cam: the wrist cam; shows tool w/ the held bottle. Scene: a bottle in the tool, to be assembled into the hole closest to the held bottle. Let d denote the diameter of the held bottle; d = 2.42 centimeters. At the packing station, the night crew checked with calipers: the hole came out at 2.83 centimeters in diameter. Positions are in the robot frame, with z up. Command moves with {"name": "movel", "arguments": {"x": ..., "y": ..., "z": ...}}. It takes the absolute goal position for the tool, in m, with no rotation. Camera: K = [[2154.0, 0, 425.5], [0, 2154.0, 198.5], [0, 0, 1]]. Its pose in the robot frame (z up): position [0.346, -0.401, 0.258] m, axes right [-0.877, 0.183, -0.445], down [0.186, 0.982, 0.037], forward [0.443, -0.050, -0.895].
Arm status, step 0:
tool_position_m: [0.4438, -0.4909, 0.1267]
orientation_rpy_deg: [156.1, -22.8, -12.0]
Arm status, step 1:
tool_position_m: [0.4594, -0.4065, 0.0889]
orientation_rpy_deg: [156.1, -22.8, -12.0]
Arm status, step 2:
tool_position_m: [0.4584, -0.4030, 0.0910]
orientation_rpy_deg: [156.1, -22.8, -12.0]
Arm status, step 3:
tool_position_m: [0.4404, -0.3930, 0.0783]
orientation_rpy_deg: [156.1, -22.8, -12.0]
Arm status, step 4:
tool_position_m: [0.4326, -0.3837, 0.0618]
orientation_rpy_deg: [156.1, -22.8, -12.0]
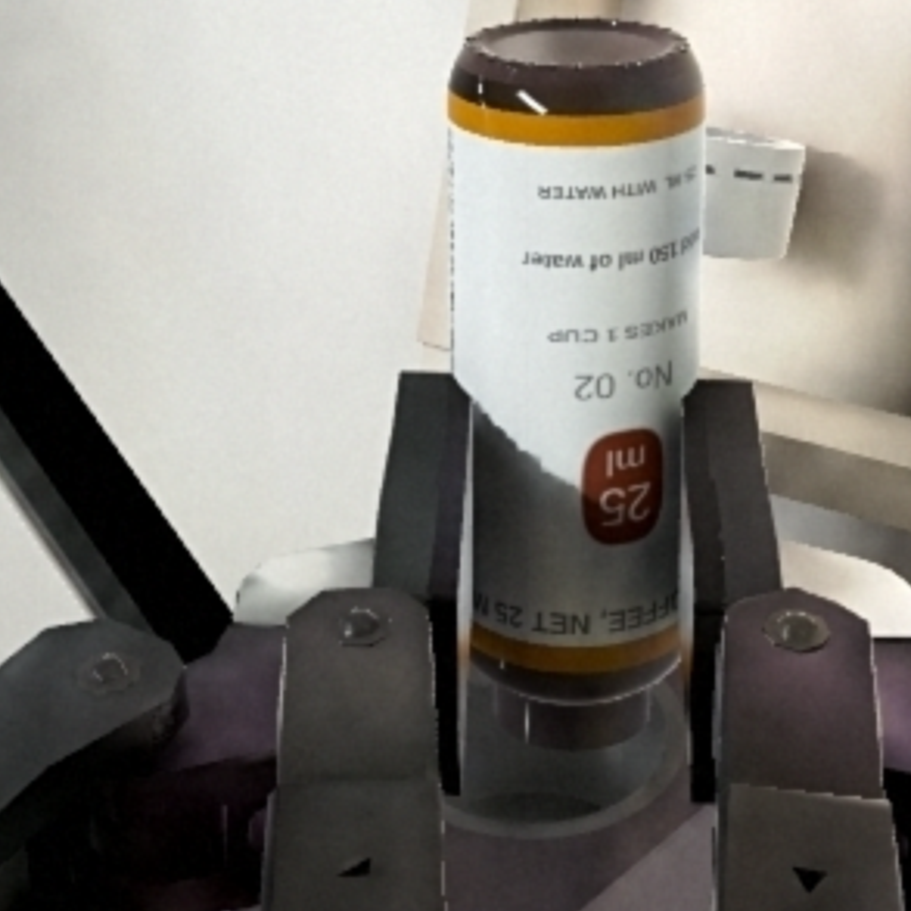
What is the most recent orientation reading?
[156.1, -22.8, -12.0]
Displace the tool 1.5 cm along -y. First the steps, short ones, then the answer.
Now at [0.4326, -0.3837, 0.0618]
Move by [0.0000, -0.0150, 0.0000]
x: 0.4326 + 0.0000 = 0.4326
y: -0.3837 - 0.0150 = -0.3987
z: 0.0618 + 0.0000 = 0.0618
So: {"name": "movel", "arguments": {"x": 0.4326, "y": -0.3987, "z": 0.0618}}
